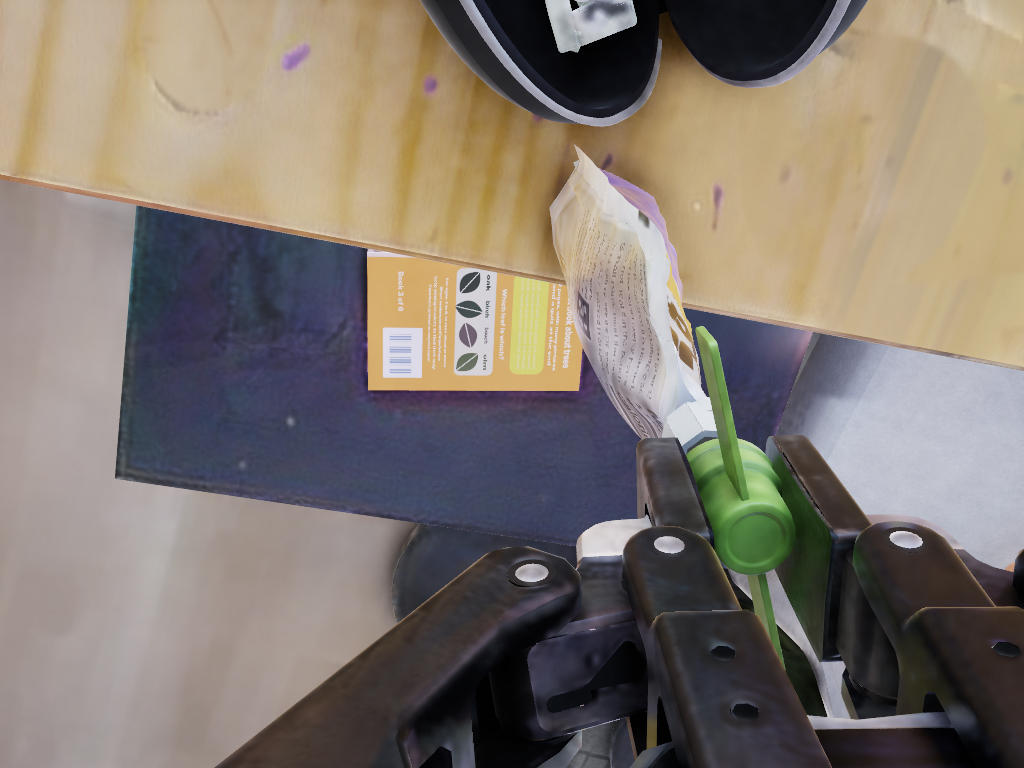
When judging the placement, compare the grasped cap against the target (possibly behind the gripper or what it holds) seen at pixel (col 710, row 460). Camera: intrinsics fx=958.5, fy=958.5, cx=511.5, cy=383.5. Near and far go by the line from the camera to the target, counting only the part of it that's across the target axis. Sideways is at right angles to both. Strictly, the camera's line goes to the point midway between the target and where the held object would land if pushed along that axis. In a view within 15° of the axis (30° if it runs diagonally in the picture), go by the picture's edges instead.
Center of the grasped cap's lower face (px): x=721, y=484
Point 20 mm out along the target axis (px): x=743, y=517
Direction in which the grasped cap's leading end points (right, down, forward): [-0.07, -0.33, 0.94]
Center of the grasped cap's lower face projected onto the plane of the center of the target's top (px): x=708, y=462
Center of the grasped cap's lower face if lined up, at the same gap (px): x=722, y=481

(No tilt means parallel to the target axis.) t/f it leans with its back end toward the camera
true
